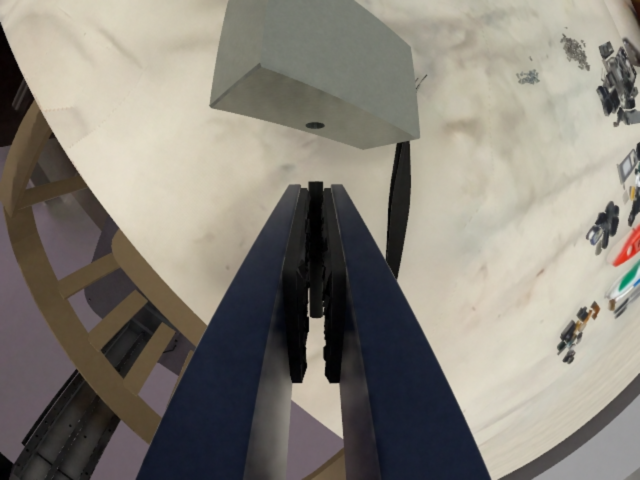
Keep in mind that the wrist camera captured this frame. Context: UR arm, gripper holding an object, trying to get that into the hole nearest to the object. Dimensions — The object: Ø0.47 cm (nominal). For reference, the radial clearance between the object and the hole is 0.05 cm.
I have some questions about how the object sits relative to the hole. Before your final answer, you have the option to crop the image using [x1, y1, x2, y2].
[200, 100, 400, 300]
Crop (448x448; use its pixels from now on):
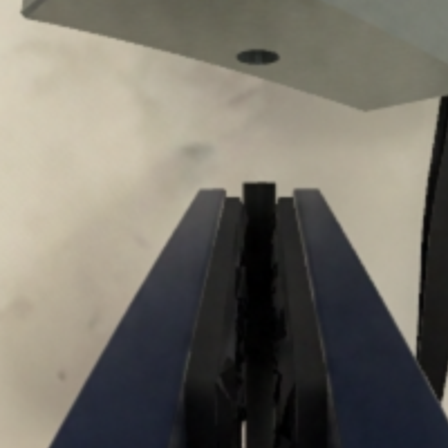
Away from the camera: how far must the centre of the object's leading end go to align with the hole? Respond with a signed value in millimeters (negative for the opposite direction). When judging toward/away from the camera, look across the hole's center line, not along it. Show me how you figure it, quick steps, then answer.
Leading end at (259, 182), hole at (257, 57)
Gap along the axis ≈ 15.7 mm
Pushed straight in, it lands at (260, 77)
Its miss has a component of 19.8 px further from the camera
Scale that way ≈ 2.4 px/mm
Offset = 19.8 / 2.4 = 8.2 mm
Answer: -8.2
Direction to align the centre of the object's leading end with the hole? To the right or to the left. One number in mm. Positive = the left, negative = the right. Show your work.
Leading end at (259, 182), hole at (257, 57)
Gap along the axis ≈ 15.7 mm
Pushed straight in, it lands at (260, 77)
Its miss has a component of 2.9 px to the right
Scale that way ≈ 7.25 px/mm
Offset = 2.9 / 7.25 = 0.4 mm
Answer: 0.4
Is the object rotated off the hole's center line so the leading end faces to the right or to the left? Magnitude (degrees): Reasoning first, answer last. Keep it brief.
Leading end at (259, 182)
30 mm back along its center line: (260, 389)
If it were straight, that would be at (257, 396)
The difference has a component of 2.8 px to the right
At about 6.94 px/mm, that's 2.8 / 6.94 = 0.4 mm
Its back end leans asin(0.4 / 30) = 1° that way, so its leading end points to the left
Answer: 1° left
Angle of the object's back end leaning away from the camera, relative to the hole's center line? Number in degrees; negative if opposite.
8
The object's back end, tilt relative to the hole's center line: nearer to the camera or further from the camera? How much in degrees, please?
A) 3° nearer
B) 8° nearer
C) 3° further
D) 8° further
D
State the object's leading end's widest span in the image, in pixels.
34
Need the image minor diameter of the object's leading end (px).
1
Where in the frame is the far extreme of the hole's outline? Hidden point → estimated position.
(257, 64)
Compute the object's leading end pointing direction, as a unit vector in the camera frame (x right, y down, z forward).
[0.00, -0.98, -0.17]
